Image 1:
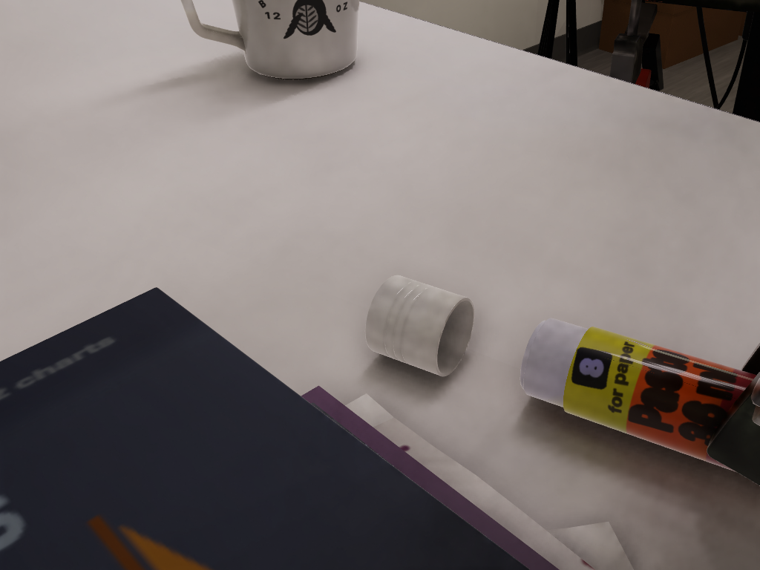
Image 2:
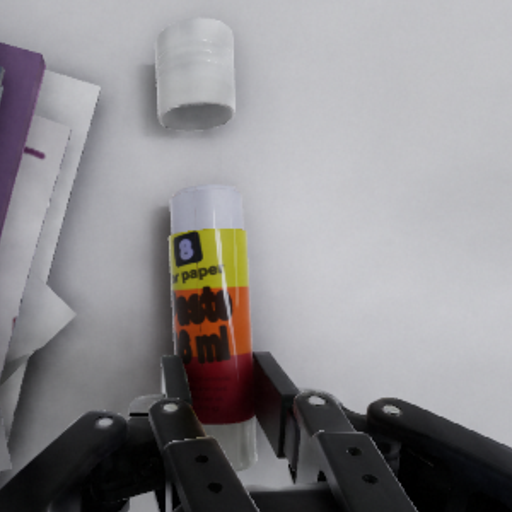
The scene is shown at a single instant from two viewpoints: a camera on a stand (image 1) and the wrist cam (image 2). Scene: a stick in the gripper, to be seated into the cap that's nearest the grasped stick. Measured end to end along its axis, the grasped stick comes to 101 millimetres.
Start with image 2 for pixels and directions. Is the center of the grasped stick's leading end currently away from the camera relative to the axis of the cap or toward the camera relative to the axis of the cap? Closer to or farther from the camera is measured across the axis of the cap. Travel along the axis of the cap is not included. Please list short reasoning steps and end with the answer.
Image 2: leading end at (205, 191), cap at (196, 117)
Image 1: leading end at (533, 354), cap at (455, 337)
Let g be the gap along the axis, d the offset away from image 2's camera, and s the offset to the right in image 2
s ≈ 2.2 mm
In image 2 it looks 25.8 mm out along the axis: 0.94 g + 0.35 d = 25.8
In image 1 it looks -3.1 mm across the axis (down is positive): 0.63 d - 0.78 s = -3.1
Solving: g = 28.3 mm, d = -2.2 mm
Final answer: toward

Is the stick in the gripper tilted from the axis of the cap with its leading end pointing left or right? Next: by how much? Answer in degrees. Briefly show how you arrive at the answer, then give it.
Leading end at (205, 191)
50 mm back along its center line: (211, 324)
If it were straight, that would be at (210, 324)
The difference has a component of 1.5 px right
At about 2.66 px/mm, that's 1.5 / 2.66 = 0.6 mm
Its tail end leans asin(0.6 / 50) = 1° that way, so its leading end points left
Final answer: left, 1°

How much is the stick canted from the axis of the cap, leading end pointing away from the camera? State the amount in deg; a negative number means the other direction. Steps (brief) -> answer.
If it were straight, the stick would be seen about 78° from end-on
It's seen about 77° from end-on
Its tail end leans 78 - 77 = 1° toward the camera, so its leading end points away from the camera
Final answer: 1

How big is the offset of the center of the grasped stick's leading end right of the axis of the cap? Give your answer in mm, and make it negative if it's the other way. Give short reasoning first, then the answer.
Leading end at (205, 191), cap at (196, 117)
Gap along the axis ≈ 28.3 mm
Pushed straight in, it lands at (202, 115)
Its miss has a component of 6.0 px right
Scale that way ≈ 2.68 px/mm
Offset = 6.0 / 2.68 = 2.2 mm
Final answer: 2.2
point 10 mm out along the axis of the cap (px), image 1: (481, 346)
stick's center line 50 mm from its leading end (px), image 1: (686, 403)
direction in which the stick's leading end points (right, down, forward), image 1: [-0.85, -0.26, 0.45]
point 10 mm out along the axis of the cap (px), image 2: (197, 144)
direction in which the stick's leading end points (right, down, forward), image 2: [-0.05, -1.00, -0.02]
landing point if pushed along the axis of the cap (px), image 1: (458, 328)
